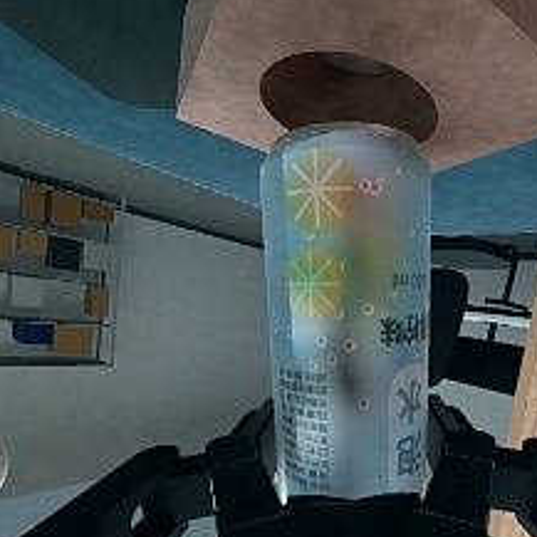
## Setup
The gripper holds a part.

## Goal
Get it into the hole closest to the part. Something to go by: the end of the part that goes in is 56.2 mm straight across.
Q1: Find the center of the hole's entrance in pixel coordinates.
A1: (349, 114)

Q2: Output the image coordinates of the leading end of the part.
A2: (345, 152)

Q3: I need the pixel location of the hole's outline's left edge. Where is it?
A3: (258, 96)

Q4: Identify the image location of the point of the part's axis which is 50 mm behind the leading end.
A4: (347, 306)

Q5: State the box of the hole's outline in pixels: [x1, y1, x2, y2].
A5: [259, 51, 438, 154]

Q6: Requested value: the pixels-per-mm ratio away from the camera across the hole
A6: 1.6

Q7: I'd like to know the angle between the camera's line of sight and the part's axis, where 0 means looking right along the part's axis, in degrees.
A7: 72°

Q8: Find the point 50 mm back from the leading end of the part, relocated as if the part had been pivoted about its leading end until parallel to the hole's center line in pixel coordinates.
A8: (323, 305)

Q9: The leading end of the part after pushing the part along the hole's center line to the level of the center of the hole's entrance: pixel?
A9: (350, 114)

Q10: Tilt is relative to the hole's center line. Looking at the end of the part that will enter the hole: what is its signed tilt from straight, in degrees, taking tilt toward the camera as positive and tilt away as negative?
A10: 4°

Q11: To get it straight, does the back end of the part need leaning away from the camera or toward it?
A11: Toward the camera

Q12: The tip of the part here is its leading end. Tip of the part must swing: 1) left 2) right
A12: 2

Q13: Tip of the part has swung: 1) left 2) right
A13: 1

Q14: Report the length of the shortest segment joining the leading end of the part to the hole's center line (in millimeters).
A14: 0.5 mm
